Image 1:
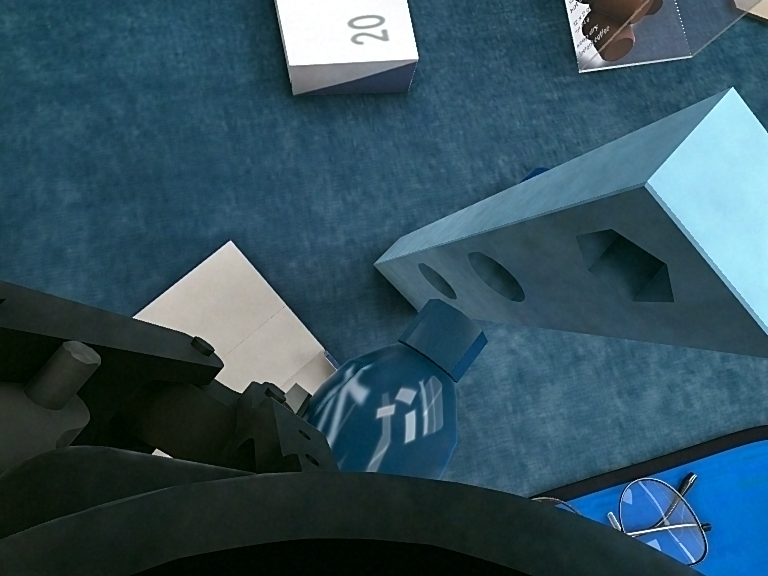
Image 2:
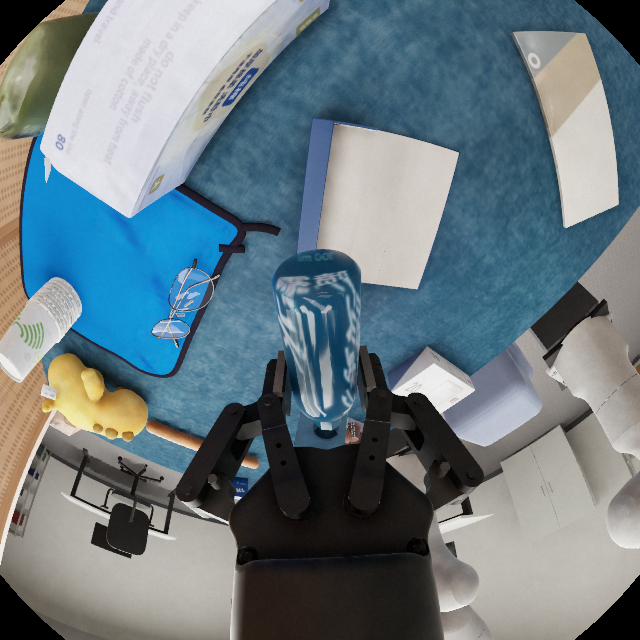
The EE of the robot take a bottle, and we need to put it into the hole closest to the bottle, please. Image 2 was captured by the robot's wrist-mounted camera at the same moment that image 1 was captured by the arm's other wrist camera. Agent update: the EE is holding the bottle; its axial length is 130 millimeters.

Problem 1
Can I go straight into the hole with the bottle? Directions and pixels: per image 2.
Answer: No. Tilt the bottle's tail end 6° right, pivoting on its leading end. Move the bottle 3.4 mm away from the camera. Then push it straight in.
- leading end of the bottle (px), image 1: (458, 319)
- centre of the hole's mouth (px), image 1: (495, 277)
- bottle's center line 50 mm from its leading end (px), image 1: (356, 456)
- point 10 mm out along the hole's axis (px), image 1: (474, 299)
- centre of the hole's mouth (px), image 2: (326, 427)
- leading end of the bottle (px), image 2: (328, 418)
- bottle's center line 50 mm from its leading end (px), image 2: (325, 378)
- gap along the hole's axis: 19.0 mm
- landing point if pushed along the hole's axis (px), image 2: (326, 430)
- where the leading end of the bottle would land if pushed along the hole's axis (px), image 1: (499, 275)

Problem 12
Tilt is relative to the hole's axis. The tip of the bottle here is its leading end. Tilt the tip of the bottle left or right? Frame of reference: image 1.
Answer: Right

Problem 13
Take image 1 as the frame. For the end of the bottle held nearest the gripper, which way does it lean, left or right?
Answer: right
